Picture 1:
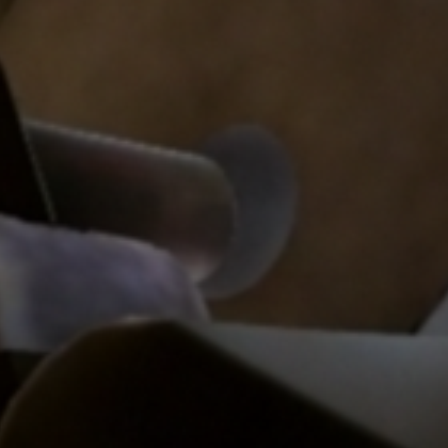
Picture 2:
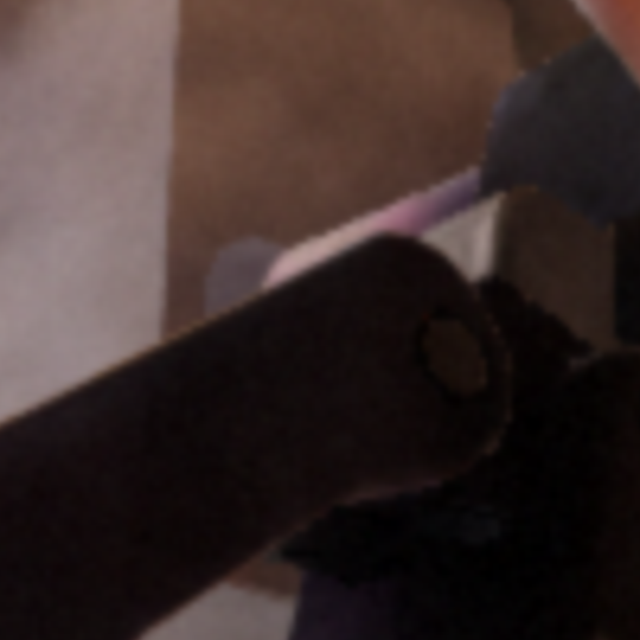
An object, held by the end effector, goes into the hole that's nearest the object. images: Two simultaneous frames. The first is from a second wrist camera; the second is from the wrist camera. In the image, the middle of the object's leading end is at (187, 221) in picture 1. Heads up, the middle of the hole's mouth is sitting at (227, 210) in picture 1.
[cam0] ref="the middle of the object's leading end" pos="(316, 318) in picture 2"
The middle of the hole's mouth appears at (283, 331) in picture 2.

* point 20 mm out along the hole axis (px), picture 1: (92, 173)
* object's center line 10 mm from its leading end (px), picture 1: (123, 213)
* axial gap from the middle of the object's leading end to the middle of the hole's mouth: 6.3 mm
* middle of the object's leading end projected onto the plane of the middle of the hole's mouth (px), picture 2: (272, 342)
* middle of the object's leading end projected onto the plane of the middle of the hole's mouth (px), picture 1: (227, 230)
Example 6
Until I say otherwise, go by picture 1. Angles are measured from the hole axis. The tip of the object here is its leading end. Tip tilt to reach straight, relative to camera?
6° toward the camera.
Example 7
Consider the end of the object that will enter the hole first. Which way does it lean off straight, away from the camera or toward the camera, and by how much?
Away from the camera, 6°
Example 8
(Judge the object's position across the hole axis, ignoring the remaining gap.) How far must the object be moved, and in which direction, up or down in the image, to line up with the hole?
2.2 mm up
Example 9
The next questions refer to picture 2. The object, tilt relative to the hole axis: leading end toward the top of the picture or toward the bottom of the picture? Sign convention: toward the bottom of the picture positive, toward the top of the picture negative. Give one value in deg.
-5
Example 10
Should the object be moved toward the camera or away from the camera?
away from the camera
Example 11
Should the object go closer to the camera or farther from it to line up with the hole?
Farther
